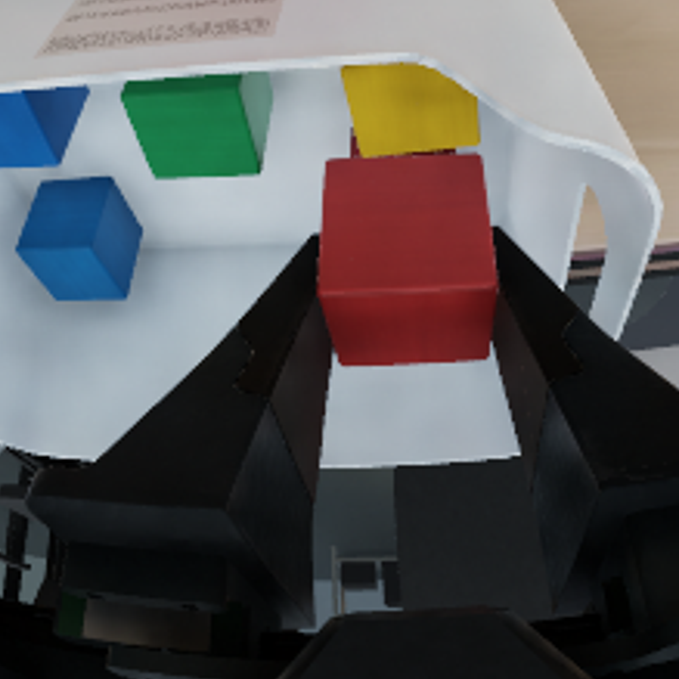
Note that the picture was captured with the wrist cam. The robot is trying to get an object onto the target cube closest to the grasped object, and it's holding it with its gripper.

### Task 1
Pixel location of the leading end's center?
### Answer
(406, 201)

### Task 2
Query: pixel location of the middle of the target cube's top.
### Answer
(413, 109)

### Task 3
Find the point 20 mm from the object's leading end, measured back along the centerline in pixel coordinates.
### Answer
(409, 285)

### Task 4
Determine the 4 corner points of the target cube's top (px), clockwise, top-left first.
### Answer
(337, 67), (474, 52), (481, 147), (360, 160)

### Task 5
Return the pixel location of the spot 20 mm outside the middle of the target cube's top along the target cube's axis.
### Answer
(416, 174)

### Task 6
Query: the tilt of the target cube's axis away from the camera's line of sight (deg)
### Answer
43°

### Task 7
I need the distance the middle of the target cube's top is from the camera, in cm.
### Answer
16.3 cm

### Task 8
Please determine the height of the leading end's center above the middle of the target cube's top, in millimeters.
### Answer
27 mm

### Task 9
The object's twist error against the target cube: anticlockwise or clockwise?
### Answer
The twist error is clockwise.

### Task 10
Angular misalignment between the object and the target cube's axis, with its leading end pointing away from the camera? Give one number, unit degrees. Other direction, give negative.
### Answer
-2

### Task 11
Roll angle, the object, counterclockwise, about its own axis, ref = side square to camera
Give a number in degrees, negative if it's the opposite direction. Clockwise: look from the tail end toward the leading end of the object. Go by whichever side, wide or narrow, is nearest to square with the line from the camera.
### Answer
1
